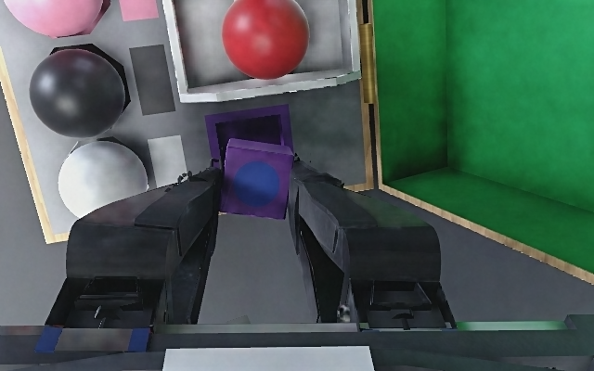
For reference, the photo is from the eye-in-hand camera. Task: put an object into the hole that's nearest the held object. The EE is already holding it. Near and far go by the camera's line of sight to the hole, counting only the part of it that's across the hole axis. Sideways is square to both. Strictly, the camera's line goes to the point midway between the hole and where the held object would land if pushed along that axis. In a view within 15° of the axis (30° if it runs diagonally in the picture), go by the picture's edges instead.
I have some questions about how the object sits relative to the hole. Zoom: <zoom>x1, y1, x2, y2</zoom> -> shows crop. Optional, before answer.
<zoom>170, 80, 330, 240</zoom>
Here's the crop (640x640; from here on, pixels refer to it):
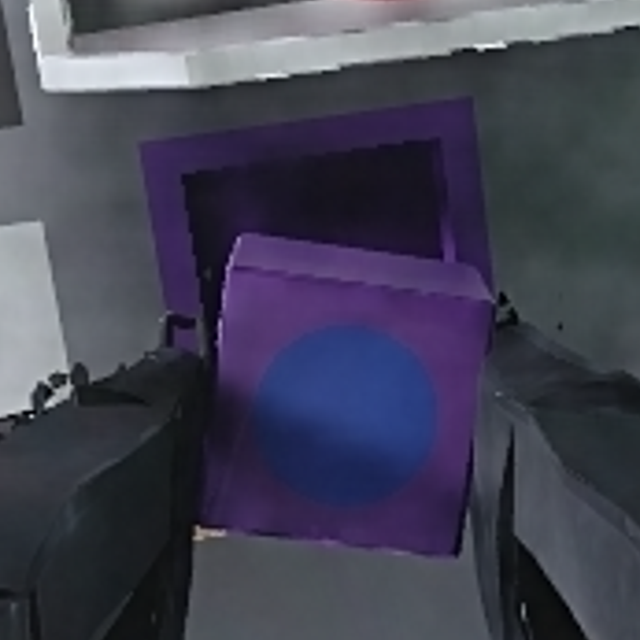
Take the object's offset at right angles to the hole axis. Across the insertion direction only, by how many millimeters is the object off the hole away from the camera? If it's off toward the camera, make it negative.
+4.2 mm
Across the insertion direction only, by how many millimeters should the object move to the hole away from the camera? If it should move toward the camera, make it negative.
-4.2 mm
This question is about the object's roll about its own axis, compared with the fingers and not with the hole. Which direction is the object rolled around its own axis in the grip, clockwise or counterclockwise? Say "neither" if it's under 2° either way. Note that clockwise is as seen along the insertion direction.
Clockwise
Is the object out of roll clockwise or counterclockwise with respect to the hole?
Clockwise
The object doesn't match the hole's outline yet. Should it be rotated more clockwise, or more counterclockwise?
It should be rotated more counterclockwise.
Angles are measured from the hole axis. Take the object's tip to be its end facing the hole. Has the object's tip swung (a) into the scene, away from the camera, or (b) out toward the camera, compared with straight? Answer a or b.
a
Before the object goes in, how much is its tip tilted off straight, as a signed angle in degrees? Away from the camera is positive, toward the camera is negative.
+7°
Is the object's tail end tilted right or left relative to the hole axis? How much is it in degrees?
4° left
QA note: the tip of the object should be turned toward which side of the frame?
Left
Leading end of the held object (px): [343, 366]
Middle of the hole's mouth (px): [329, 282]
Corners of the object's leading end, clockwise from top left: [238, 230], [479, 265], [444, 497], [207, 467]
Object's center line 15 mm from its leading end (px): [344, 399]
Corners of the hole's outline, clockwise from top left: [180, 172], [444, 139], [469, 386], [215, 423]
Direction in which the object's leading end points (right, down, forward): [-0.09, -0.21, 0.97]
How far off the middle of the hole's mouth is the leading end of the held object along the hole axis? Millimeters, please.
Unclear from nearly end-on: probably 6 to 27 mm. A side view would settle it.
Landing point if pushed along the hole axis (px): [326, 329]
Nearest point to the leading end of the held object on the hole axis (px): [345, 316]
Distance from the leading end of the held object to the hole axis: 4.7 mm
